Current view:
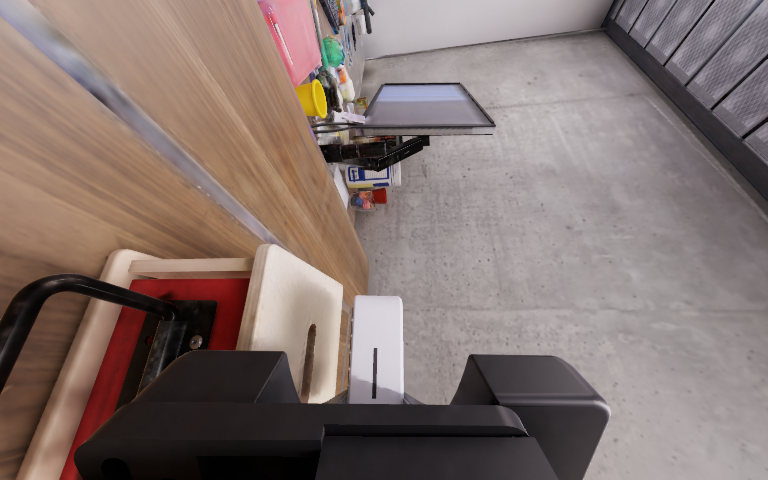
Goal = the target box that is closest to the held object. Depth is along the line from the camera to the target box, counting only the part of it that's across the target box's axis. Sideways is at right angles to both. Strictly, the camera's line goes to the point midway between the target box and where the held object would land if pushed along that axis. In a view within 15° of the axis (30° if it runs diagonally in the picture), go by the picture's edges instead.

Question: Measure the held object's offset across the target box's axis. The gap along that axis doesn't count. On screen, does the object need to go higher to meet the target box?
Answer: No

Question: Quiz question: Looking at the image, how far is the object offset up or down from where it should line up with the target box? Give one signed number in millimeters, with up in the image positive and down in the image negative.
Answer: +3.5 mm

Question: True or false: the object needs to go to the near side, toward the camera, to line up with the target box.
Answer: False

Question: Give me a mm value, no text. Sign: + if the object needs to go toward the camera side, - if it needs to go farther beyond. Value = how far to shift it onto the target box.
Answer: -22.2

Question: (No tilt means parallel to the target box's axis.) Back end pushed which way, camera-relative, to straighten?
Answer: Toward the camera.

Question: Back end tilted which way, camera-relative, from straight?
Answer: Away from the camera.
